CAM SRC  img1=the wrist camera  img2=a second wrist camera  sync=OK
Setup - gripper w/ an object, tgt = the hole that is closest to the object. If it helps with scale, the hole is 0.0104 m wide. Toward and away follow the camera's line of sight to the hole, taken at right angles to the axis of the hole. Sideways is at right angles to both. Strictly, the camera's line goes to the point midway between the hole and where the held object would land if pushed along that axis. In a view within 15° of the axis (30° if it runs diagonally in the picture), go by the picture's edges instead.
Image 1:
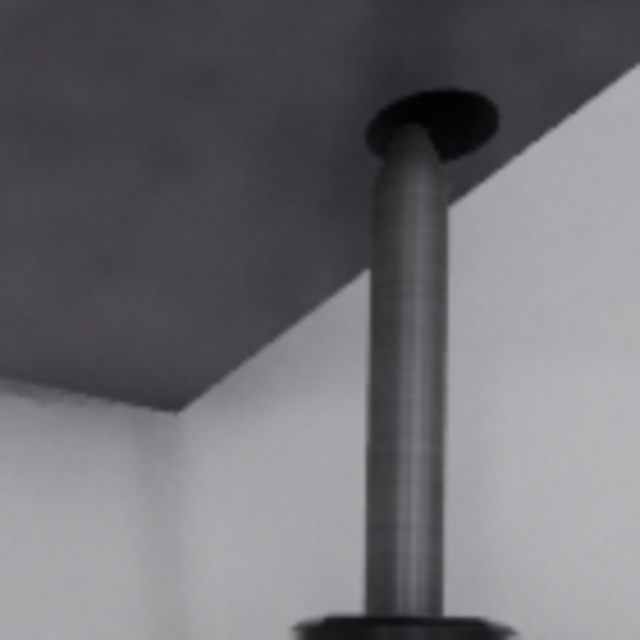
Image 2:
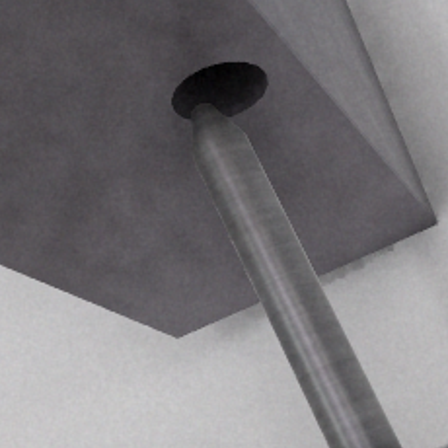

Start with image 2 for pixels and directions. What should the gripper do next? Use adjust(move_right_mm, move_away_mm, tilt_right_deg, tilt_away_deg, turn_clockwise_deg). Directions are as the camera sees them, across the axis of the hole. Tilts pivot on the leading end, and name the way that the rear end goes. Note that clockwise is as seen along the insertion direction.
adjust(2.4, -0.3, -9, -10, 0)
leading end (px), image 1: (411, 126)
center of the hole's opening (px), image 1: (431, 129)
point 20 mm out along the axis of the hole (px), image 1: (443, 350)
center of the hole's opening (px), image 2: (220, 92)
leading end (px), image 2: (200, 106)
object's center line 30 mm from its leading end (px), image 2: (329, 374)
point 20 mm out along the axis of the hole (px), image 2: (272, 264)
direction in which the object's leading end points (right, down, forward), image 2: [-0.42, -0.84, 0.34]
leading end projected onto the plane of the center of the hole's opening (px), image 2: (198, 100)
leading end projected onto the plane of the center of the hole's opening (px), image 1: (410, 118)
